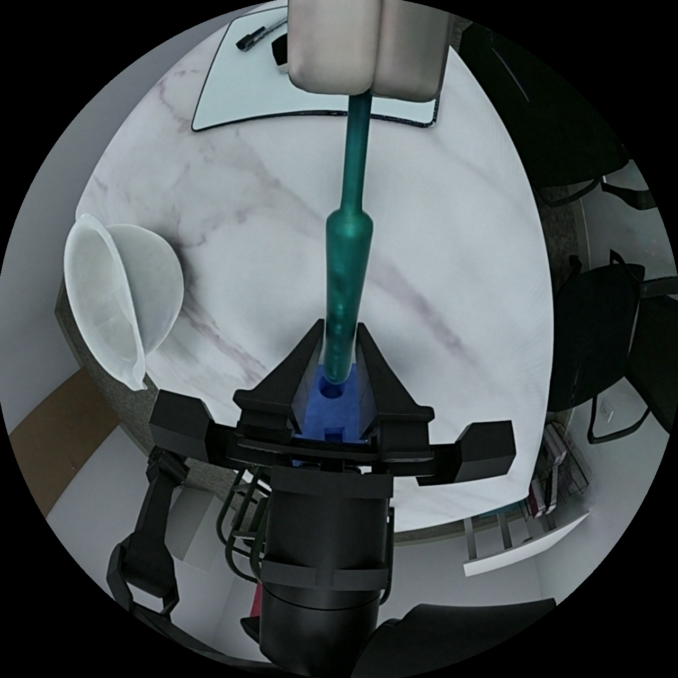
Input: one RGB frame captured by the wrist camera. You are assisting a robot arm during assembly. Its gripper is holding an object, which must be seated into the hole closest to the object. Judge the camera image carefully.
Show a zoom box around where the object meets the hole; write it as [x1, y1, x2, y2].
[270, 320, 390, 440]
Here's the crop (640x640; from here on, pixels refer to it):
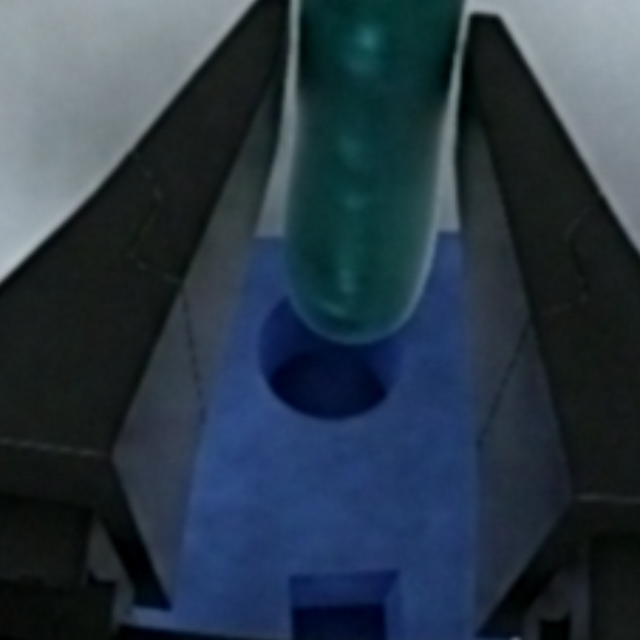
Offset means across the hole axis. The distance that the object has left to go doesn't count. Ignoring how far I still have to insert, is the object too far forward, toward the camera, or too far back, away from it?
It's too far back.
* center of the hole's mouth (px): [330, 350]
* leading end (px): [353, 287]
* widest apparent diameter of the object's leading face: 127 px
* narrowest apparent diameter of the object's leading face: 115 px
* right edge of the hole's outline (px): [404, 358]
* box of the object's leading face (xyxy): [289, 230, 416, 346]
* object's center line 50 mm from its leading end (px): [366, 139]
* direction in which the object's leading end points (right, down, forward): [-0.05, 0.54, 0.84]
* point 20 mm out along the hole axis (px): [335, 308]
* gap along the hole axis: 22.0 mm
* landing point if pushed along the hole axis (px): [346, 334]
